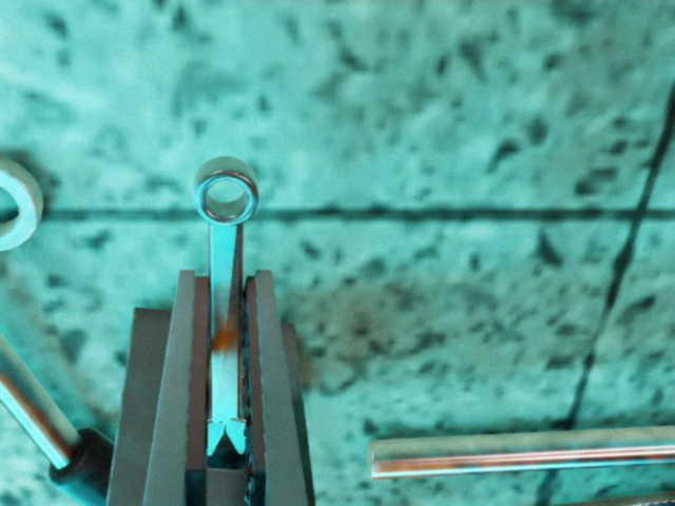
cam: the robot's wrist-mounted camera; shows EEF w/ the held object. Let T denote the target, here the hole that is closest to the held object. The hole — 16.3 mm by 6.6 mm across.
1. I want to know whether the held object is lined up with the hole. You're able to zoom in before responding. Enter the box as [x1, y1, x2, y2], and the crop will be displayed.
[110, 226, 390, 506]
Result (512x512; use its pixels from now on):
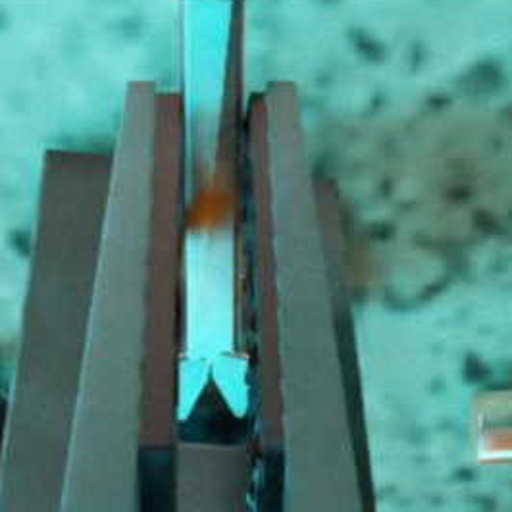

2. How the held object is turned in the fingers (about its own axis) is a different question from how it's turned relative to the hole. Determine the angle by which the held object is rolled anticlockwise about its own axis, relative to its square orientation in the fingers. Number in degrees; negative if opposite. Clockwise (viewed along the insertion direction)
1

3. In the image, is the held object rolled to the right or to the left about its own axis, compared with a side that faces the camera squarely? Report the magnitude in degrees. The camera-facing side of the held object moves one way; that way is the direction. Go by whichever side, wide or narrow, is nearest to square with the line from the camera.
right, 2 degrees

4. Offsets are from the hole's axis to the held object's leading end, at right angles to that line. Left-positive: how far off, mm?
3.4 mm

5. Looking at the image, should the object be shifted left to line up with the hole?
No

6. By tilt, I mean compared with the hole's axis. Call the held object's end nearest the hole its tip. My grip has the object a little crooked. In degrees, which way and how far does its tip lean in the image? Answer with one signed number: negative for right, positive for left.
-9°

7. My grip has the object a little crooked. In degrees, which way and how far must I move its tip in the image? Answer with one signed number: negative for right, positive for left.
9°

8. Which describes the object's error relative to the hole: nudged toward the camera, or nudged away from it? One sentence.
It's nudged toward the camera.

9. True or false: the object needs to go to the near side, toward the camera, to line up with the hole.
False

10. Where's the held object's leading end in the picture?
[210, 408]

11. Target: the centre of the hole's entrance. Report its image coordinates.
[231, 427]

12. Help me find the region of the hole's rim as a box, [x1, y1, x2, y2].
[173, 408, 288, 447]

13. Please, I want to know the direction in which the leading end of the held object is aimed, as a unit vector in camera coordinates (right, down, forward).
[-0.08, 0.84, 0.54]

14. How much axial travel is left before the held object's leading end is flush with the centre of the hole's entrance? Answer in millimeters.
5.4 mm

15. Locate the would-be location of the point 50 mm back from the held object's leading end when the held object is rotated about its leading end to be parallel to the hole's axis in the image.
[274, 122]

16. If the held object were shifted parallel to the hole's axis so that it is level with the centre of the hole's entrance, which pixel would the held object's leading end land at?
[204, 435]
